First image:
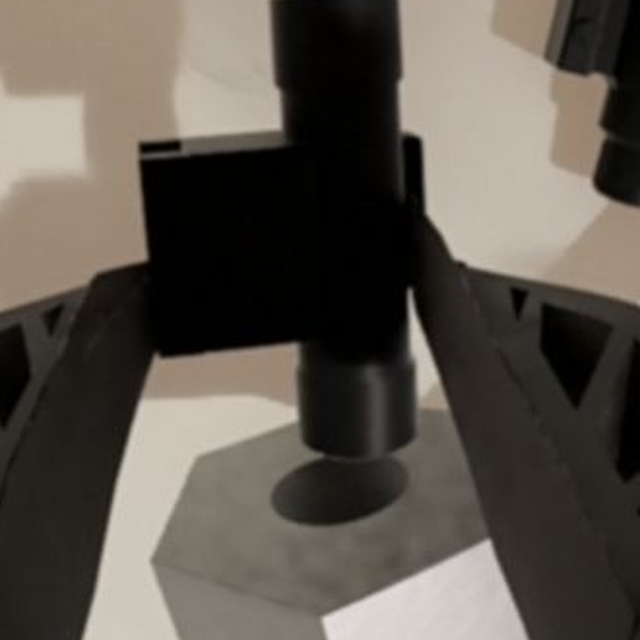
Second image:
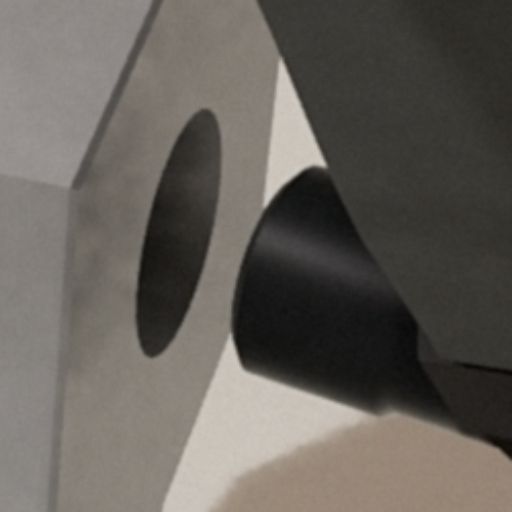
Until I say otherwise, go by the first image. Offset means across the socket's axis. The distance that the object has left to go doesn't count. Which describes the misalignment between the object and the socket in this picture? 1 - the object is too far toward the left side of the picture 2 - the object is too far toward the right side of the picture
2

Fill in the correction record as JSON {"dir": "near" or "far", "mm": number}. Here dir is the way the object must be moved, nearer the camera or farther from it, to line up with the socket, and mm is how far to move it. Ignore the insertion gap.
{"dir": "far", "mm": 2}

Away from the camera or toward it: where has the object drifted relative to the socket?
Toward it

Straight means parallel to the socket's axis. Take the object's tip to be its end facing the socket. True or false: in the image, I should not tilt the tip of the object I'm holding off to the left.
True

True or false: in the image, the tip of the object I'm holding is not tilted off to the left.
False

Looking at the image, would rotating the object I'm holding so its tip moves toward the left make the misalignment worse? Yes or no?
Yes
